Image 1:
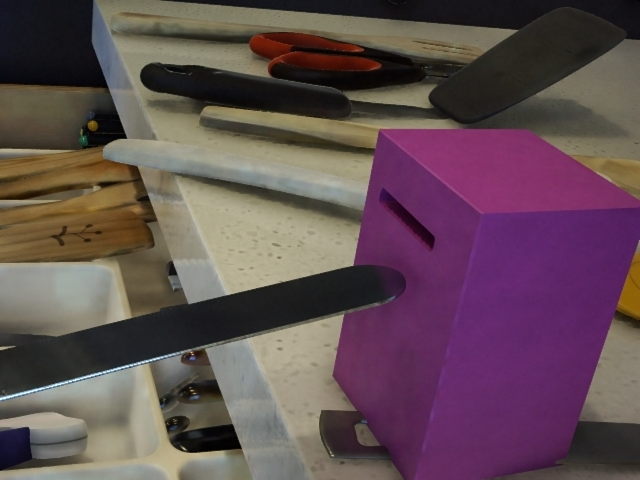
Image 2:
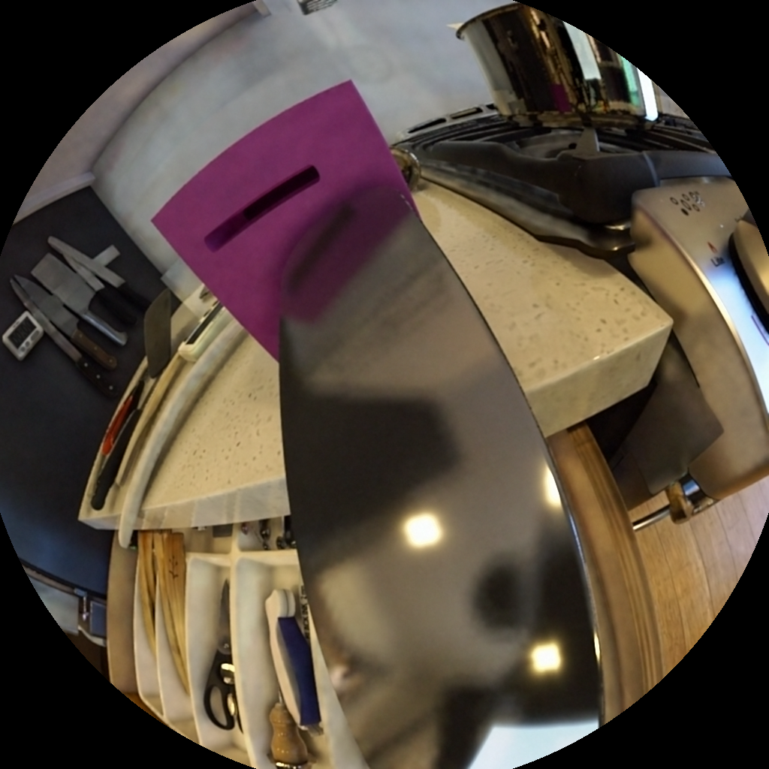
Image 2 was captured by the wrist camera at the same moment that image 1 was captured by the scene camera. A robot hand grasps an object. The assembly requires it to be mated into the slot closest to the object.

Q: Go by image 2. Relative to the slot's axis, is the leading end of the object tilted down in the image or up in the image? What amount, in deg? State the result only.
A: up, 15°
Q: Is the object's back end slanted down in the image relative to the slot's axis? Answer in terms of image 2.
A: yes
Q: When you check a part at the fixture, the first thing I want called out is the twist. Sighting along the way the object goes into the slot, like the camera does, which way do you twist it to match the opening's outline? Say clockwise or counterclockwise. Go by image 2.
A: clockwise
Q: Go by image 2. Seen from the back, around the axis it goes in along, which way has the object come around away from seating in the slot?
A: Counterclockwise
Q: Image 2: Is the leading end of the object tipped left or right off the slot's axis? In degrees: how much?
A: left, 1°
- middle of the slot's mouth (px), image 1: (405, 218)
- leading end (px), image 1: (401, 275)
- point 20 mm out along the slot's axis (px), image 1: (338, 221)
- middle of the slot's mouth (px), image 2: (257, 208)
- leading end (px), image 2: (331, 211)
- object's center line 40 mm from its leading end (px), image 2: (361, 371)
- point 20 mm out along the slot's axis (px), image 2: (233, 227)
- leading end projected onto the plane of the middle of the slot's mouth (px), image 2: (330, 207)
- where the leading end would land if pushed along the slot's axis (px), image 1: (423, 273)
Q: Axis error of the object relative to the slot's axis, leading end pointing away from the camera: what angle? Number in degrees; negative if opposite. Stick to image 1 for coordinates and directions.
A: -11
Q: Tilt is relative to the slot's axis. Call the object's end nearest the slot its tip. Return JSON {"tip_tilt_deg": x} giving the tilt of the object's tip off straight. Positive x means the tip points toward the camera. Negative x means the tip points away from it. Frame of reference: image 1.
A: {"tip_tilt_deg": 11}
